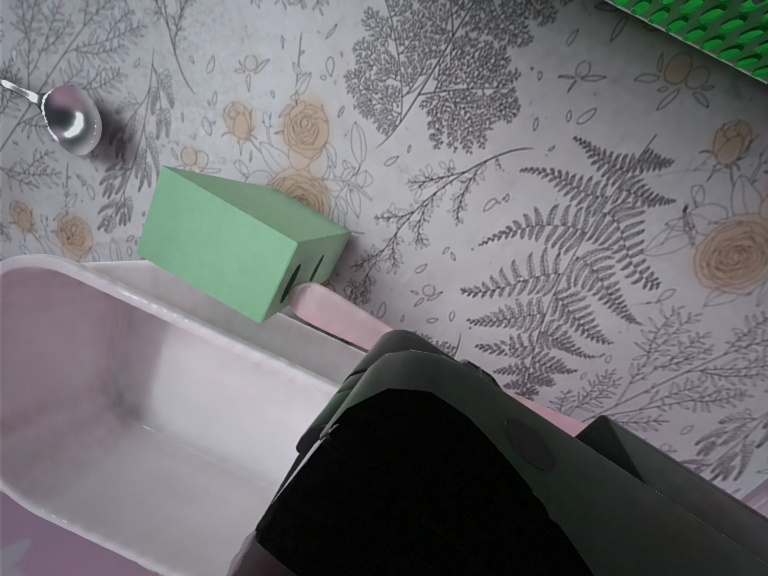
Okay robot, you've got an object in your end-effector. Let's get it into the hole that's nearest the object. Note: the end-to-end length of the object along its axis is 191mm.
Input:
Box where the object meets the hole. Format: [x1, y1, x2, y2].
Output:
[270, 230, 400, 360]
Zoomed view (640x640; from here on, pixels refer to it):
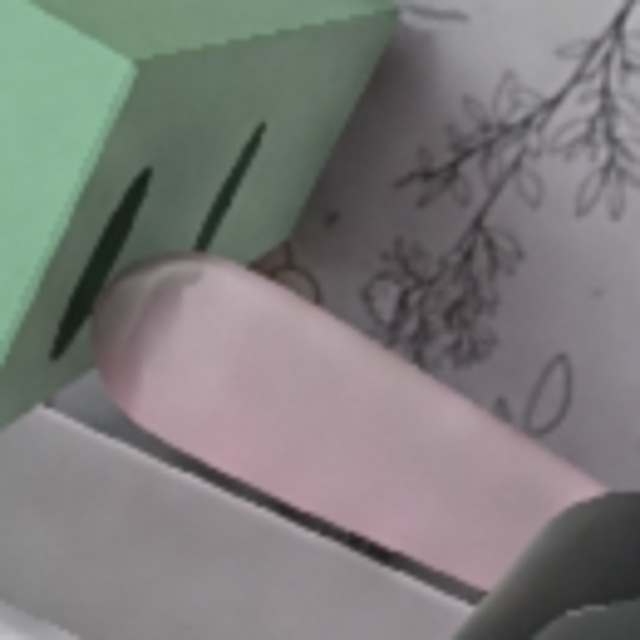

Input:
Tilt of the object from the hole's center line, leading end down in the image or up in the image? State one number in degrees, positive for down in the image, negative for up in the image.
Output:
2

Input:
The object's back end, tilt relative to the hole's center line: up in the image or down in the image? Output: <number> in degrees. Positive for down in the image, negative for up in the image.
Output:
-2

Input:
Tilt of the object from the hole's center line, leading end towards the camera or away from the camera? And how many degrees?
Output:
3° towards

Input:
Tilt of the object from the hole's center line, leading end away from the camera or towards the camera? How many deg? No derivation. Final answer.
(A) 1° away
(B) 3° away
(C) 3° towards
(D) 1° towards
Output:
C
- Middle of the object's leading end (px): [96, 298]
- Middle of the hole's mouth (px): [99, 266]
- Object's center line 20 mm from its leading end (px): [325, 417]
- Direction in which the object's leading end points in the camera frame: [-0.88, -0.47, -0.07]
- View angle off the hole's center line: 75°
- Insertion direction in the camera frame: [-0.87, -0.50, -0.02]
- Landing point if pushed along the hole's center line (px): [84, 291]
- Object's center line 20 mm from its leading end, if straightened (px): [319, 425]
